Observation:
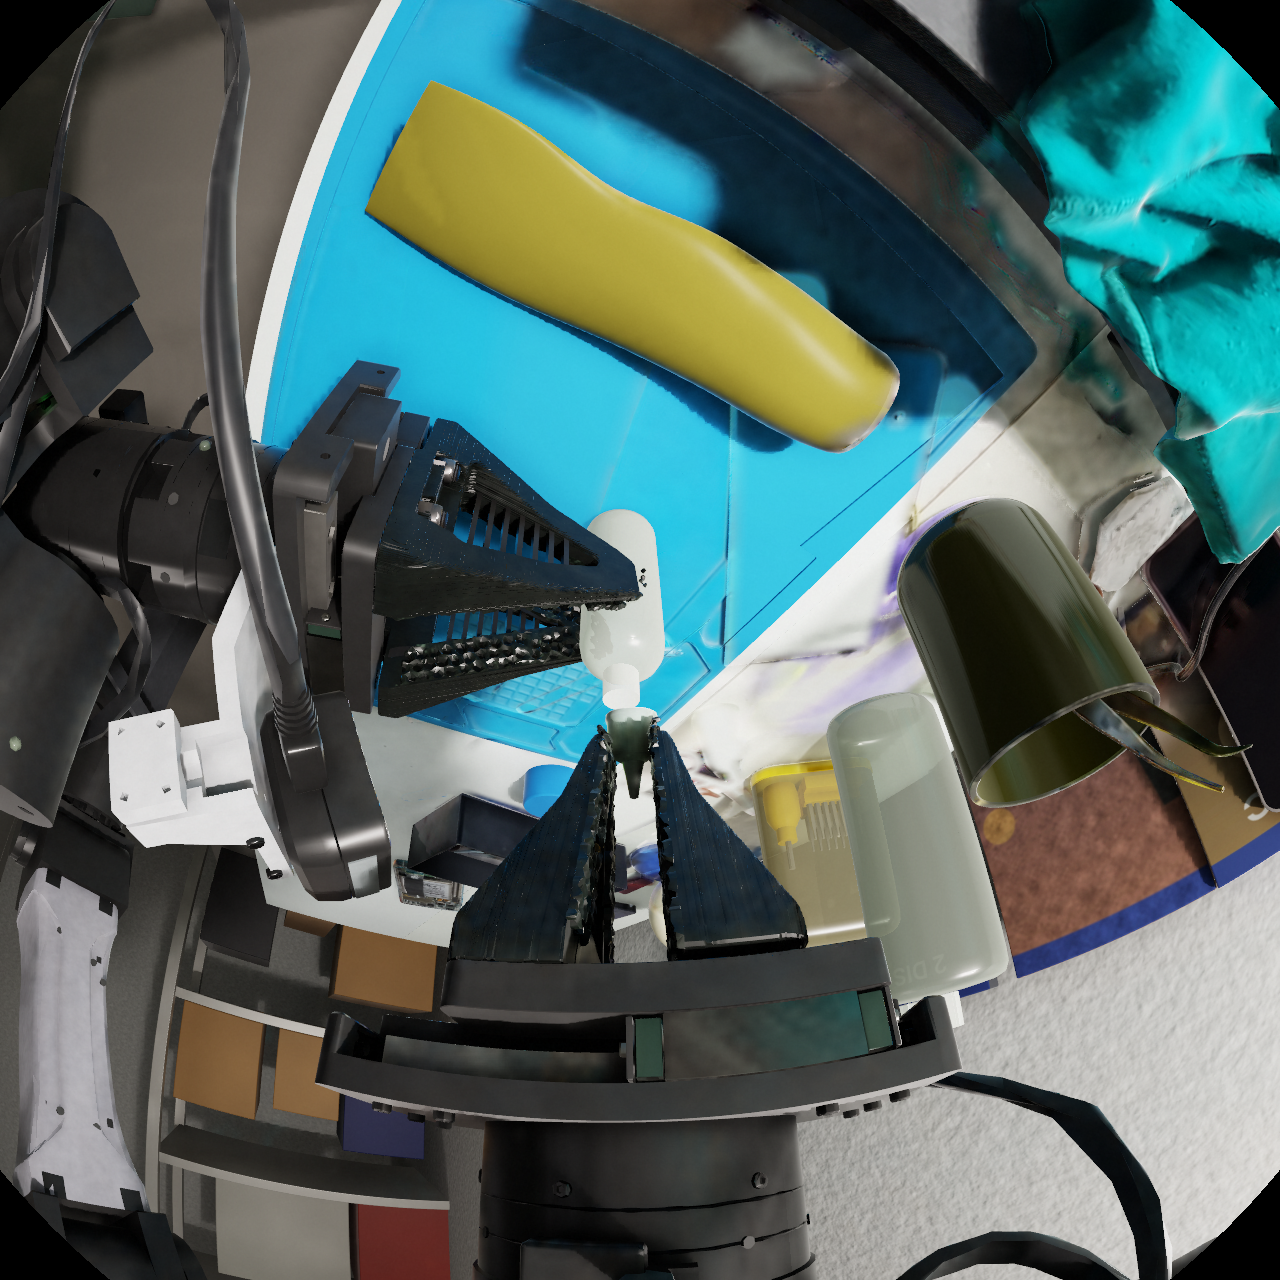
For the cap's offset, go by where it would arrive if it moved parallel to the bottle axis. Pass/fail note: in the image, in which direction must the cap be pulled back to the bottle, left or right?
Left

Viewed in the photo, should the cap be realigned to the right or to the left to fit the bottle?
Left

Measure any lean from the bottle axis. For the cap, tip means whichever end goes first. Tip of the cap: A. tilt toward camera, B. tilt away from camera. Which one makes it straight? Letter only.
B
